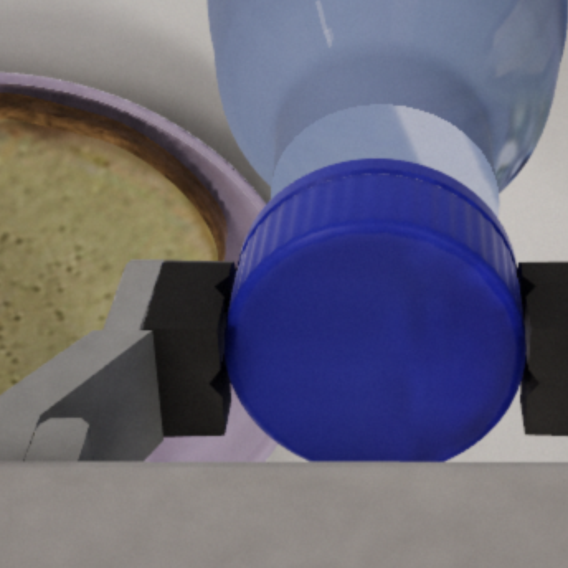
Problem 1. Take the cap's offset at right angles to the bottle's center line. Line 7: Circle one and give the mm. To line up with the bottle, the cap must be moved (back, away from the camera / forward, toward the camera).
Forward, toward the camera, 6.6 mm
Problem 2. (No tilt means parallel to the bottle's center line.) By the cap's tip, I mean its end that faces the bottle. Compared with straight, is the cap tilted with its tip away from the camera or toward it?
It's tilted with its tip away from the camera.
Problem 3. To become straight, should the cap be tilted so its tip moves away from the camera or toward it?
It should be tilted so its tip moves toward the camera.
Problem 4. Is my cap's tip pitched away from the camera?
Yes.
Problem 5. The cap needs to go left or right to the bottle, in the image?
Right
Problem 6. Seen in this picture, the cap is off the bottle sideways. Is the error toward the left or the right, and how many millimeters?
Toward the left, 1.1 mm
